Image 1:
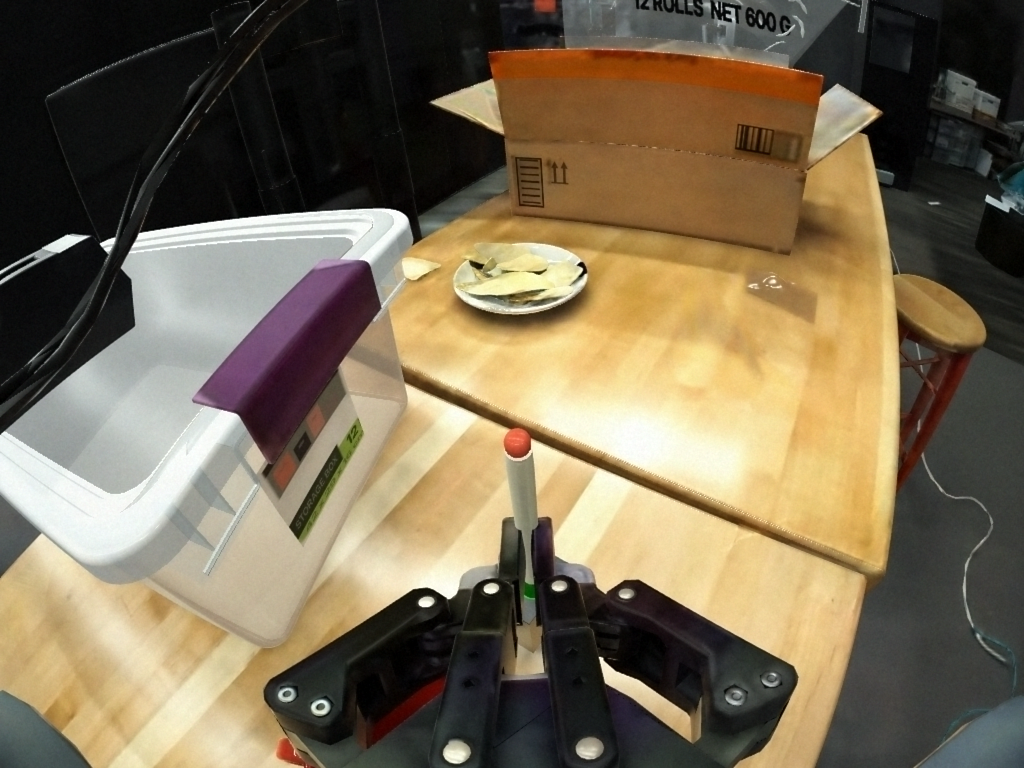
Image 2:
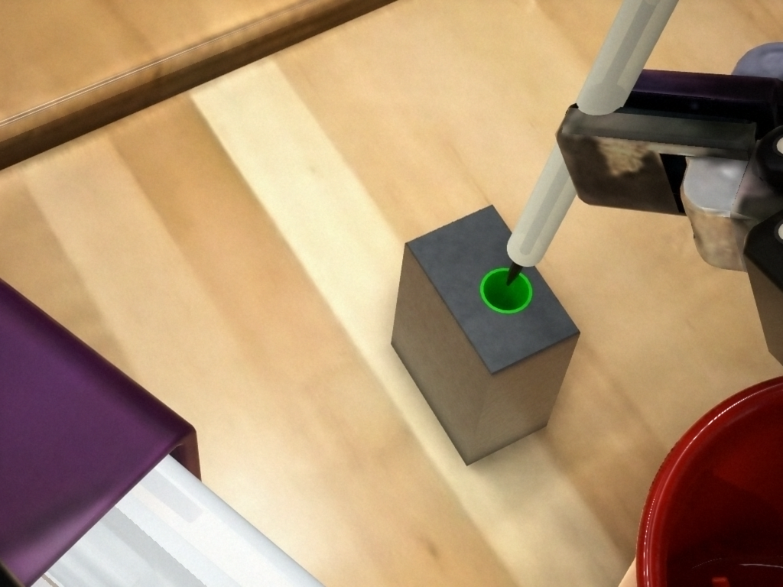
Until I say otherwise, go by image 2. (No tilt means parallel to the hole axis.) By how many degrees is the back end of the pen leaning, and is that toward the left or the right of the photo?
6.1°, toward the right.
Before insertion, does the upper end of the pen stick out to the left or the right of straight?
right
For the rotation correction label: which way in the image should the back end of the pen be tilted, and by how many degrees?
Left, 6.1°
